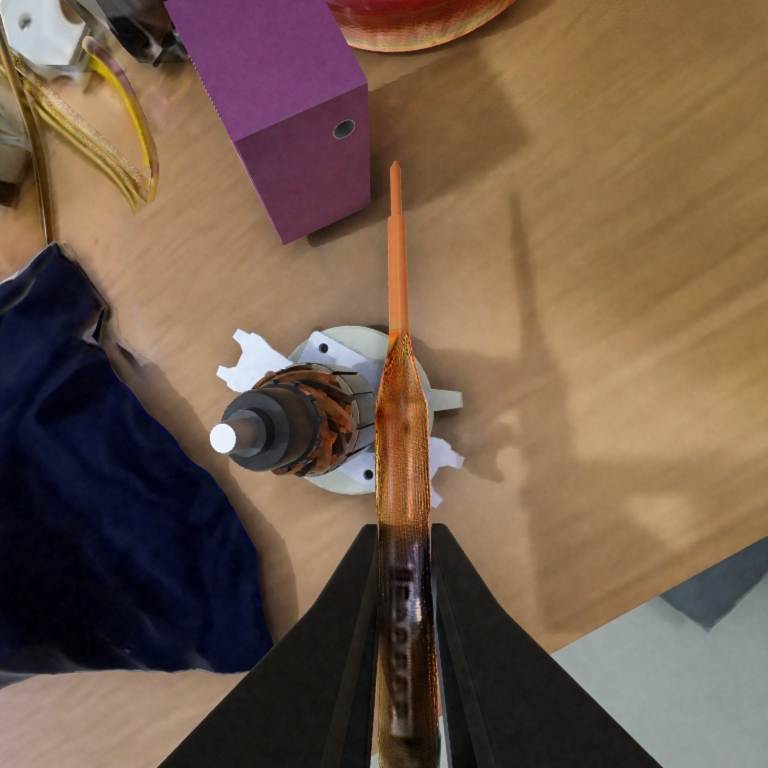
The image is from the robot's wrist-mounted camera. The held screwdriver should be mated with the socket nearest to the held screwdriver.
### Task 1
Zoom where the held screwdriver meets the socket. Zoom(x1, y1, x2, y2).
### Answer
zoom(260, 40, 490, 270)
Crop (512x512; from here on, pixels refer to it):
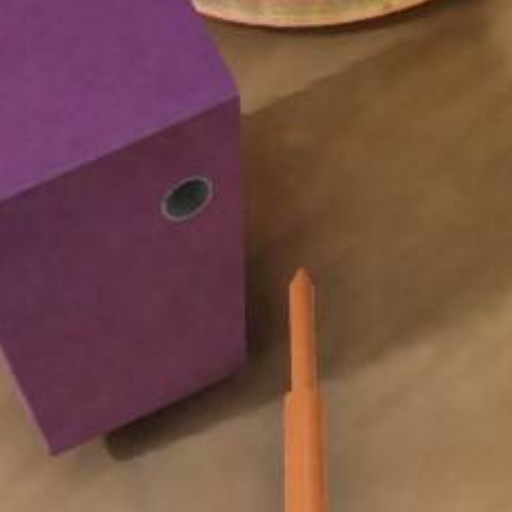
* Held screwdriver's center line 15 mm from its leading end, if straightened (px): [361, 384]
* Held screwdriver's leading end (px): [301, 270]
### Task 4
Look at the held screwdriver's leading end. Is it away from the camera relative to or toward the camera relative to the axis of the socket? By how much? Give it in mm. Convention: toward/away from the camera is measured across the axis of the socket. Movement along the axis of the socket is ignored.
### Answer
Away, 3 mm
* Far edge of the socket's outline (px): [195, 211]
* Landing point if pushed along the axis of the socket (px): [251, 177]
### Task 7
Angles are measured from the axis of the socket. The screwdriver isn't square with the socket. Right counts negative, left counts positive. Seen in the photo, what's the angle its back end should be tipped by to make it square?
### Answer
-25°
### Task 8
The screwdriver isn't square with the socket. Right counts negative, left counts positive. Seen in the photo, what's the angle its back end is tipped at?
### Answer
25°
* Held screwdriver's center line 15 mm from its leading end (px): [304, 398]
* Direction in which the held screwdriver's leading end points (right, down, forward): [-0.02, -0.99, 0.10]
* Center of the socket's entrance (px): [187, 198]
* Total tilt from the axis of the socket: 25 degrees
